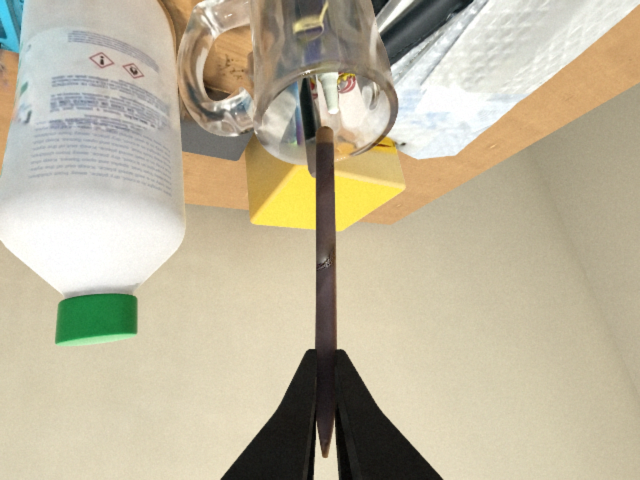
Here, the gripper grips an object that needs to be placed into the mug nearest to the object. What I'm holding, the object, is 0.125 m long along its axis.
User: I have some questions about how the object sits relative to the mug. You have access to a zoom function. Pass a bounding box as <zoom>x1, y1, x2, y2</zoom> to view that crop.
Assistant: <zoom>210, 0, 520, 310</zoom>
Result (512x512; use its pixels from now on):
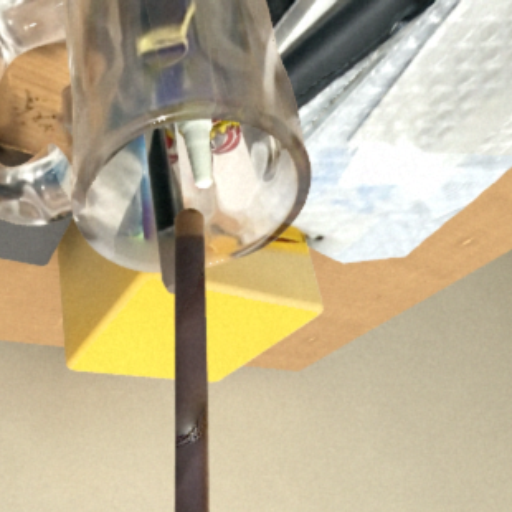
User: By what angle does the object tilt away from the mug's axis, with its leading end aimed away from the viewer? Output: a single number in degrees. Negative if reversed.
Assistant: 1
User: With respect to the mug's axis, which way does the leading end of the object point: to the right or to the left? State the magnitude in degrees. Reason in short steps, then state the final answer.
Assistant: Leading end at (189, 214)
50 mm back along its center line: (190, 388)
If it were straight, that would be at (220, 386)
The difference has a component of 29.7 px to the left
At about 4.2 px/mm, that's 29.7 / 4.2 = 7.1 mm
Its back end leans asin(7.1 / 50) = 8° that way, so its leading end points to the right
=> Right, 8°
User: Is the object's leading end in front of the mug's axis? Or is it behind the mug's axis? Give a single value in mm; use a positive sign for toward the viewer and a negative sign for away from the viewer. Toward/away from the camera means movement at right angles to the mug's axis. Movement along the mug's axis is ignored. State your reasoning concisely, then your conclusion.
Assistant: Leading end at (189, 214), mug at (193, 209)
Gap along the axis ≈ 13.3 mm
Pushed straight in, it lands at (182, 175)
Its miss has a component of 34.9 px toward the viewer
Scale that way ≈ 2.38 px/mm
Offset = 34.9 / 2.38 = 14.7 mm
=> 14.7
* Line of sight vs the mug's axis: 51°
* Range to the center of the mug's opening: 16.6 cm
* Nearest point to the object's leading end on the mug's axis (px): (199, 245)
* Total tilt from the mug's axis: 8°
